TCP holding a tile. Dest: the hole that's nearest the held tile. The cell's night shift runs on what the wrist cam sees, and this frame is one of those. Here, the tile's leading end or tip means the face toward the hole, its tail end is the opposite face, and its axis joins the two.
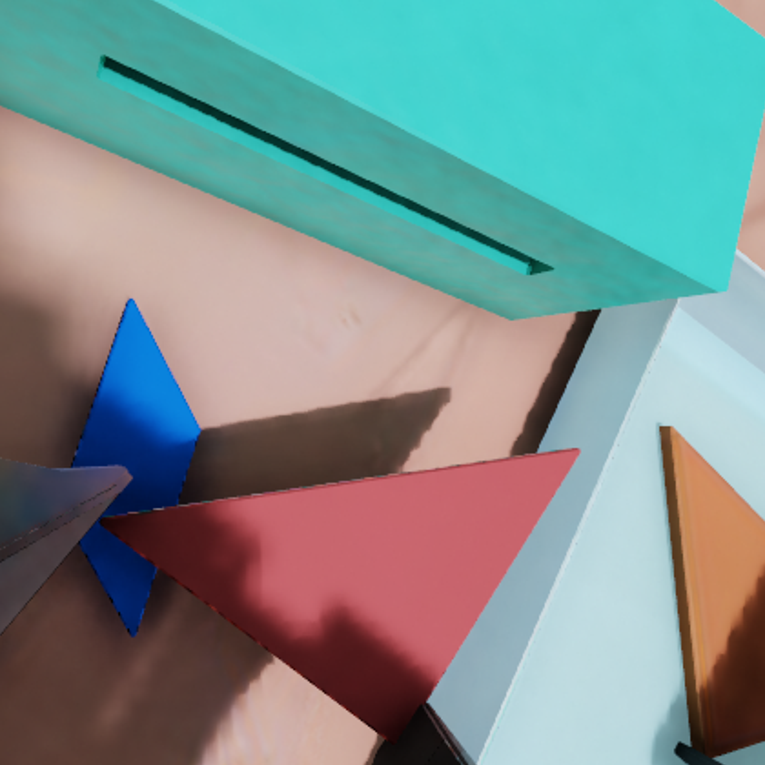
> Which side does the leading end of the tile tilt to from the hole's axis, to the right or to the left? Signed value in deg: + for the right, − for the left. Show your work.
Leading end at (357, 479)
30 mm back along its center line: (382, 661)
If it were straight, that would be at (309, 656)
The difference has a component of 72.5 px to the right
At about 6.06 px/mm, that's 72.5 / 6.06 = 12.0 mm
Its tail end leans asin(12.0 / 30) = 24° that way, so its leading end points to the left
Final answer: -24
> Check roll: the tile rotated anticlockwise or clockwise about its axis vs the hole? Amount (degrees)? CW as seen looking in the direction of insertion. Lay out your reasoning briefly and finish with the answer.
Across its leading end, its midline runs from (102, 517) to (572, 448)
Matched to the hole, that would run from (102, 519) to (546, 450)
So it's rolled about 11° anticlockwise
Final answer: 11° anticlockwise
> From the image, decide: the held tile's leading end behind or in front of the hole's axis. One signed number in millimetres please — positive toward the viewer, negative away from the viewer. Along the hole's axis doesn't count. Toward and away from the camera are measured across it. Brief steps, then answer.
Leading end at (357, 479), hole at (349, 183)
Gap along the axis ≈ 49.7 mm
Pushed straight in, it lands at (430, 212)
Its miss has a component of 6.6 px away from the viewer
Scale that way ≈ 2.26 px/mm
Offset = 6.6 / 2.26 = 2.9 mm
Final answer: -2.9
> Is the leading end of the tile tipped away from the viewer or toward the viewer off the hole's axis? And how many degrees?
1° toward
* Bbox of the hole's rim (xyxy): [96, 53, 556, 275]
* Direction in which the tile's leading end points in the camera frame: [-0.13, -0.98, 0.12]
